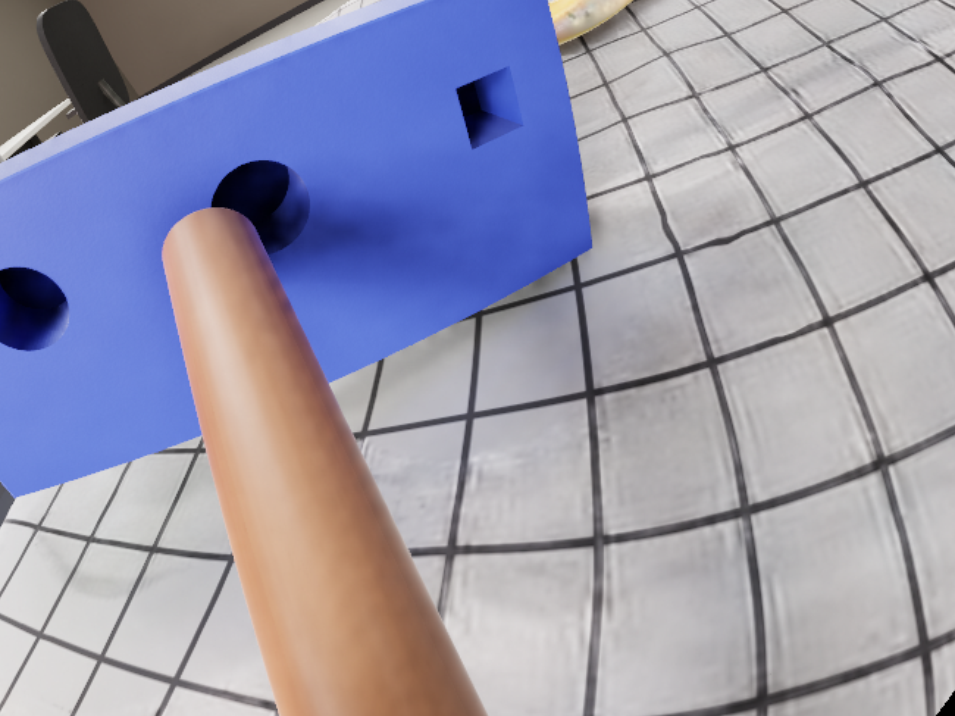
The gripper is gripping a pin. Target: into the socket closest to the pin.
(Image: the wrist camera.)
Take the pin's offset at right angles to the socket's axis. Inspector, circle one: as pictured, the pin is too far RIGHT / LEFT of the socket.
Left
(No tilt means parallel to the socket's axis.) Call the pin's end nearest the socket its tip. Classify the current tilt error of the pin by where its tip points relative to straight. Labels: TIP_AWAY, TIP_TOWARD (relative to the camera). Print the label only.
TIP_TOWARD
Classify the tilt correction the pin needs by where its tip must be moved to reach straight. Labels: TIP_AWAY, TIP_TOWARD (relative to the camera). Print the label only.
TIP_AWAY
